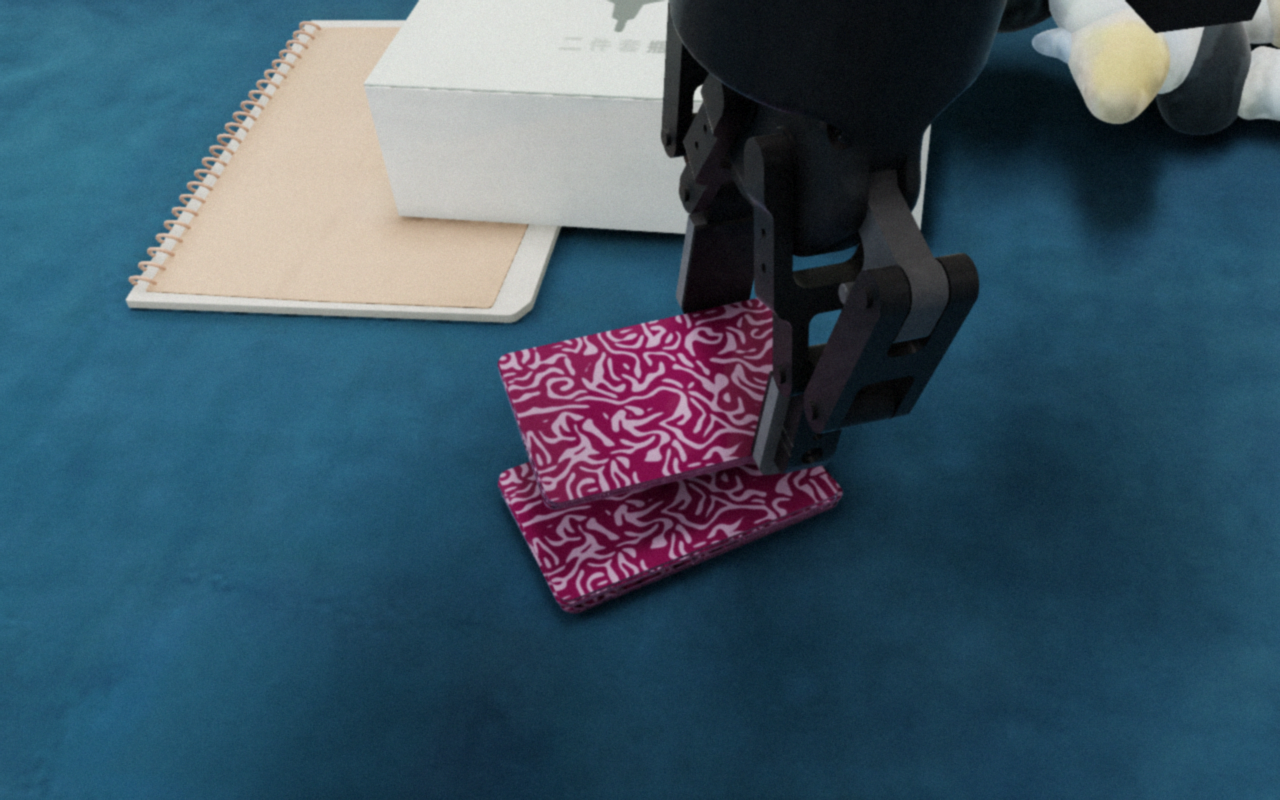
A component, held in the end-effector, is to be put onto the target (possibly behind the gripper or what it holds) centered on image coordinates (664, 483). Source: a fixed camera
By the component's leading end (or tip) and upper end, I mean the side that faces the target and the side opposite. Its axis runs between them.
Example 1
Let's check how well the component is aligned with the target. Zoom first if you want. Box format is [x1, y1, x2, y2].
[480, 240, 1030, 790]
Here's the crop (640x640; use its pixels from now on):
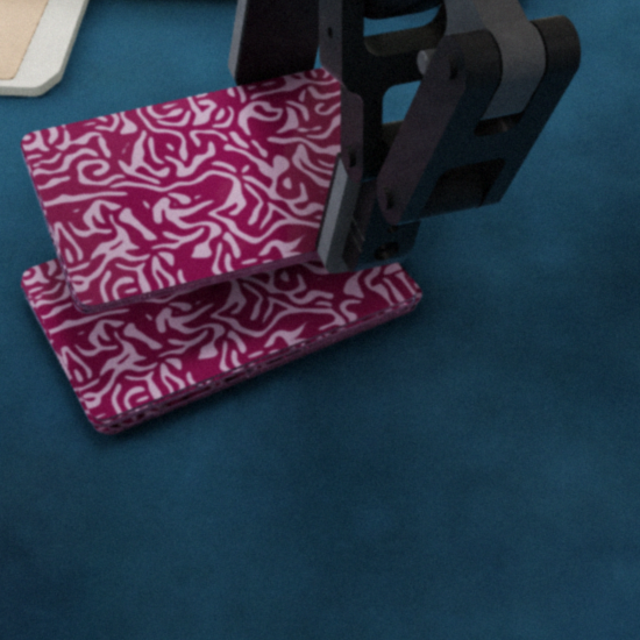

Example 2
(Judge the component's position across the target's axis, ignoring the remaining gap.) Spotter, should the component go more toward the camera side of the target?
Yes

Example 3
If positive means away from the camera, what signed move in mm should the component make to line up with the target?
-14.9 mm

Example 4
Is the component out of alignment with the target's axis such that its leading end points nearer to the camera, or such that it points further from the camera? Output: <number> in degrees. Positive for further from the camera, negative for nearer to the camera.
8

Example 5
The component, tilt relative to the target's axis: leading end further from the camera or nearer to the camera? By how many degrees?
further, 8°

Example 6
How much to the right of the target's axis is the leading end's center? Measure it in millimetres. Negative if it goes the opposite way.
3.4

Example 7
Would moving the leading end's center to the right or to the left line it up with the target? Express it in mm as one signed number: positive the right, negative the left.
-3.4

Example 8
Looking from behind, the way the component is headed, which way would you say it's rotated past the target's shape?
Clockwise.

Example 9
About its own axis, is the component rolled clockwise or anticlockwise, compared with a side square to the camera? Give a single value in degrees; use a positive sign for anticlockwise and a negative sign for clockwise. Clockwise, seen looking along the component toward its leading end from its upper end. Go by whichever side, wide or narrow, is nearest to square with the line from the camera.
22

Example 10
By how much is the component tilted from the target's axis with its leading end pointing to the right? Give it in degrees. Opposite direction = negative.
-7

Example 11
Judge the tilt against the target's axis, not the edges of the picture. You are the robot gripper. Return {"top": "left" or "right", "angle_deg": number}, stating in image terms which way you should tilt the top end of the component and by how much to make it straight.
{"top": "left", "angle_deg": 7}
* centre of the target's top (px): (214, 283)
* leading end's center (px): (215, 188)
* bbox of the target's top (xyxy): [16, 160, 424, 425]
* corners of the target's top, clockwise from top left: (16, 271), (320, 160), (424, 296), (93, 425)
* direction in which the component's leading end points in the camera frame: [-0.03, 0.64, 0.76]
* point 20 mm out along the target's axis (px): (207, 226)
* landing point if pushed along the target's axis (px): (222, 241)
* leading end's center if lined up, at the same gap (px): (207, 230)
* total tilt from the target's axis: 11°
